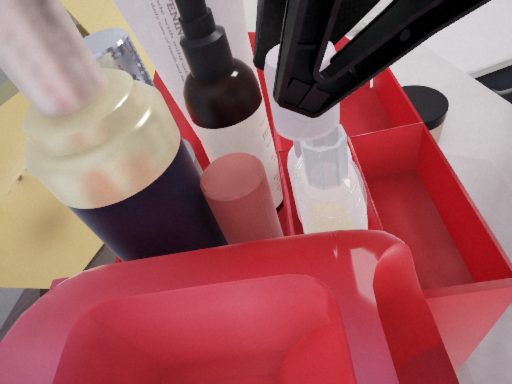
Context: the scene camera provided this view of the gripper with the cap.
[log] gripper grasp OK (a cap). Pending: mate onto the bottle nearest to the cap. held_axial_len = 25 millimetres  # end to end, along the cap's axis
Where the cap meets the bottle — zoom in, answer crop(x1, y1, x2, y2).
crop(240, 60, 390, 210)
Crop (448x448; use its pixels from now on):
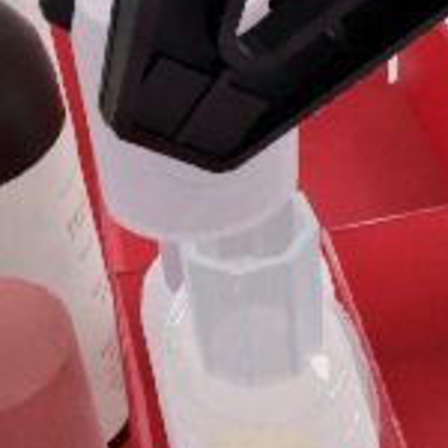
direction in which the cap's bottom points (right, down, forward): [0.19, 0.68, 0.71]
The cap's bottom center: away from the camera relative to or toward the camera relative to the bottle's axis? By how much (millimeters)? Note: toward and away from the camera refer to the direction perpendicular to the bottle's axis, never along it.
3.0 mm toward
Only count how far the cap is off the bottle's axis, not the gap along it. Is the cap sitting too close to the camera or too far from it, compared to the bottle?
Too close
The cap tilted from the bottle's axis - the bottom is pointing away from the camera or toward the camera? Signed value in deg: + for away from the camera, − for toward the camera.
-2
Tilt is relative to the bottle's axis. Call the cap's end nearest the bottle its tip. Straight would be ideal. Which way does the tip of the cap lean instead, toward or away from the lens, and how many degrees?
Toward the lens, 2°
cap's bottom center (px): x=198, y=181
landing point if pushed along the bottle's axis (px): x=207, y=248
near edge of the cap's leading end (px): x=204, y=241
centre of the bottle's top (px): x=246, y=225
